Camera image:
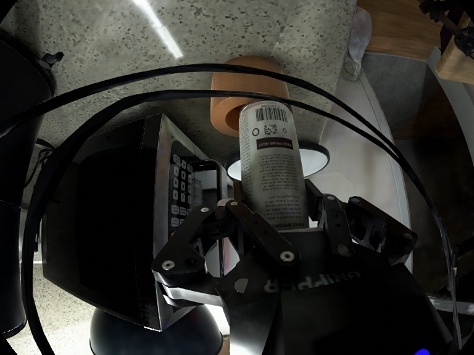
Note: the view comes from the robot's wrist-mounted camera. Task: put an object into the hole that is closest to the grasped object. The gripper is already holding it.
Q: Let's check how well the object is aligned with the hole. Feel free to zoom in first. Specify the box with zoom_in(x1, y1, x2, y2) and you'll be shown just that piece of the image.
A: zoom_in(150, 10, 400, 260)
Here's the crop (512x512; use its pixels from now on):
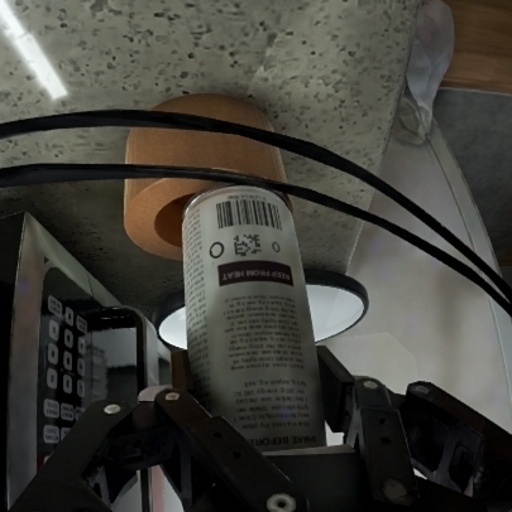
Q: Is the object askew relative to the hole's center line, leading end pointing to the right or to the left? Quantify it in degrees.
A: 0.4° right
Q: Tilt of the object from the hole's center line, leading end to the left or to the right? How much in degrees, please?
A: 0.4° right
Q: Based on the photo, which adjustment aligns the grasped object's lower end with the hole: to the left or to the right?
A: left
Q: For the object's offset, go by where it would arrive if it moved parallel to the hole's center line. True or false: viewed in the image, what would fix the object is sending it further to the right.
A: False
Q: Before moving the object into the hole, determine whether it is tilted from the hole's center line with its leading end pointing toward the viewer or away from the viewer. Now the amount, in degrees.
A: 3.6° away
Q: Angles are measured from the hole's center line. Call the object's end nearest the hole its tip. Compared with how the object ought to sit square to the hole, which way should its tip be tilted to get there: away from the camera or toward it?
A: Toward it
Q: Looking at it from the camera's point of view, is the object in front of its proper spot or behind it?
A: front
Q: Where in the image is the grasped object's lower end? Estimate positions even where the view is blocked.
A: x=236, y=214
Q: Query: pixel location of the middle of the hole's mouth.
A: x=209, y=223
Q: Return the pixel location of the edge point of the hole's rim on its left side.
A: x=155, y=230
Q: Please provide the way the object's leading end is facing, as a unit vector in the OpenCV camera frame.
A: [-0.03, -0.94, 0.33]
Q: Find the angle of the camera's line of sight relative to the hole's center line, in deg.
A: 57.2
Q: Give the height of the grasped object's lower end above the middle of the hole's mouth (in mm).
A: 2.4
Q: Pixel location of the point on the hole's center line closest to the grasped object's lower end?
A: x=209, y=227
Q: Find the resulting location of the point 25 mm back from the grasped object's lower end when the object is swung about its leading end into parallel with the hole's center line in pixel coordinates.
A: x=241, y=258
